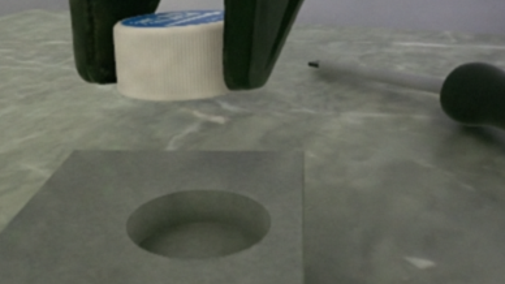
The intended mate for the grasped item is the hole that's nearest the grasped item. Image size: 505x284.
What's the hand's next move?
Tilt the grasped item's back end 2 deg toward the viewer, pivoting on its bottom. Shift the grasped item 1 mm to the right and 18 mm toward the viewer. Then slide it straight in.

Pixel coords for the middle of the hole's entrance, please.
(197,220)

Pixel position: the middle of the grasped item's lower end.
(182,84)

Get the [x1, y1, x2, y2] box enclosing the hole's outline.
[126, 189, 271, 259]

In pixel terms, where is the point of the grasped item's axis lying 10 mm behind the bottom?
(180,40)

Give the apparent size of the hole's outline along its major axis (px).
145

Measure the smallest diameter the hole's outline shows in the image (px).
69

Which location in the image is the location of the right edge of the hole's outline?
(270,216)

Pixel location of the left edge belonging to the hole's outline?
(126,224)

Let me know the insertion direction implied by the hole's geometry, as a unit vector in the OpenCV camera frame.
[0.10, 0.92, 0.39]

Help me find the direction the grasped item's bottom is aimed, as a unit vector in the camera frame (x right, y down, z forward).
[0.08, 0.93, 0.35]

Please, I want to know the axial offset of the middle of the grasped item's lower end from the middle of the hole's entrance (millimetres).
26

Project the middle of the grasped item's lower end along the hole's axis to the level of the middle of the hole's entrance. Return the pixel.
(189,186)

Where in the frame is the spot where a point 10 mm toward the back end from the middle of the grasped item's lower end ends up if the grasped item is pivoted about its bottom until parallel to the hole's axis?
(179,40)
